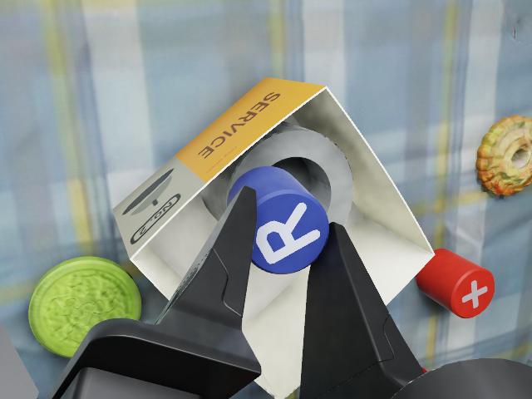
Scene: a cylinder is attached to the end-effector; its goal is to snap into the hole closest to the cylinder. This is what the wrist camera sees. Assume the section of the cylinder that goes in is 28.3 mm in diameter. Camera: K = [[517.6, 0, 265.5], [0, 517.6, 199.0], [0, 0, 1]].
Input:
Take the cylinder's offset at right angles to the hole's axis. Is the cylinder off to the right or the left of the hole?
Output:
It's off to the left.
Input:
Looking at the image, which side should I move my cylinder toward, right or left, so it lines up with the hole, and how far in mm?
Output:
Right, 14 mm
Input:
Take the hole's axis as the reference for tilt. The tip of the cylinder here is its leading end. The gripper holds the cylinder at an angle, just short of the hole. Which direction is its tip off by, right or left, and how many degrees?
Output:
Right, 9 degrees
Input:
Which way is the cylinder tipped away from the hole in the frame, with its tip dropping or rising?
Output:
rising
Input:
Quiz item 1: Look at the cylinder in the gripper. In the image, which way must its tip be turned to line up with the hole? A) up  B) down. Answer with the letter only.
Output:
B
